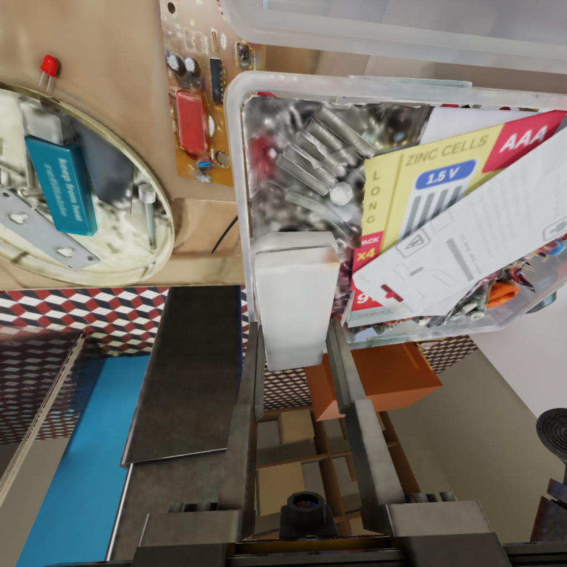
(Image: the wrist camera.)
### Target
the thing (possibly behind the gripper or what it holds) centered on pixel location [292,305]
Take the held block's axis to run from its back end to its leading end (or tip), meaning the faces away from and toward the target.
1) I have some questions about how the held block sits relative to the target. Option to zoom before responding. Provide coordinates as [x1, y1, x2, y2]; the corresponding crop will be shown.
[160, 160, 380, 380]
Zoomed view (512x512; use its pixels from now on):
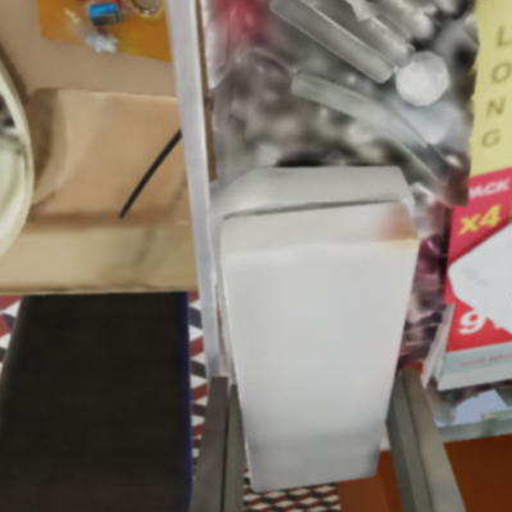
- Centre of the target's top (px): [307, 338]
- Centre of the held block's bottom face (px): [312, 358]
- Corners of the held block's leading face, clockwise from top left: [219, 217], [409, 201], [369, 444], [250, 459]
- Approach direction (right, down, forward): [-0.15, -0.71, 0.68]
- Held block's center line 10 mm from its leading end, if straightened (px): [320, 393]
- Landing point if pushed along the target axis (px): [308, 338]
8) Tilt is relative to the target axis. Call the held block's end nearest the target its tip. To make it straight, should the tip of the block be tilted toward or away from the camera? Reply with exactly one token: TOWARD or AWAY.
TOWARD
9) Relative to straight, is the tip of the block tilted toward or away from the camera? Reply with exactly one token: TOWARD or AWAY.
AWAY
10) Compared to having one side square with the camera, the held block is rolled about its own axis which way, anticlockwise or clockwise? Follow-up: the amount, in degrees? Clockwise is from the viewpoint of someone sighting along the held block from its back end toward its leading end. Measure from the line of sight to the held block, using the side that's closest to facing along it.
Clockwise, 9°
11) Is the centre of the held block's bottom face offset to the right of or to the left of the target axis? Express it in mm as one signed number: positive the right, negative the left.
0.0
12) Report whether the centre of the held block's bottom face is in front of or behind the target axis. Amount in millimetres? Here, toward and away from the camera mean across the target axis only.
0.0 mm
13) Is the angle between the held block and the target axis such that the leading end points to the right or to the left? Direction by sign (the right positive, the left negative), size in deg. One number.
+1
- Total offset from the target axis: 0.0 mm
